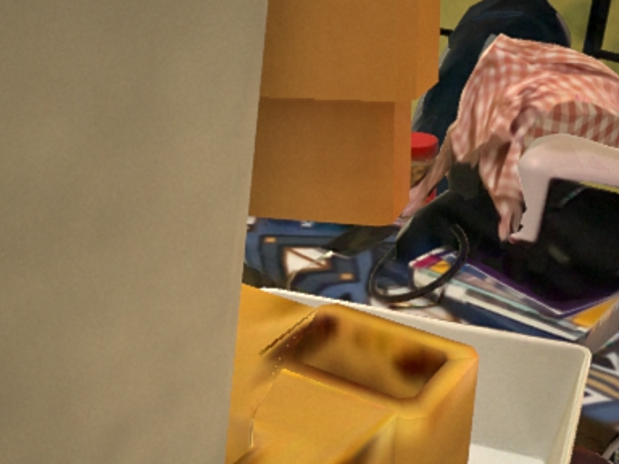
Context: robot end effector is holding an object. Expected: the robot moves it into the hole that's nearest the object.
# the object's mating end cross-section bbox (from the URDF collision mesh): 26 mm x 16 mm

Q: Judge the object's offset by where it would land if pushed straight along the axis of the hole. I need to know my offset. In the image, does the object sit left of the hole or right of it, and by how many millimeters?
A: Left of it, 7.1 mm

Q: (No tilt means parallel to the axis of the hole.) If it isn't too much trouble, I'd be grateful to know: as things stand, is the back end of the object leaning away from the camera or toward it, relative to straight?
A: Away

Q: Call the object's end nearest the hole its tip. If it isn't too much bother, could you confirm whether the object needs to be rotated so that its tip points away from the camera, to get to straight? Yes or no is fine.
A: Yes

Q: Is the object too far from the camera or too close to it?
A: Too far from the camera, by 3.9 mm.

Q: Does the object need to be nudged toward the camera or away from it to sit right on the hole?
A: Toward it

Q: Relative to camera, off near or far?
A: Far
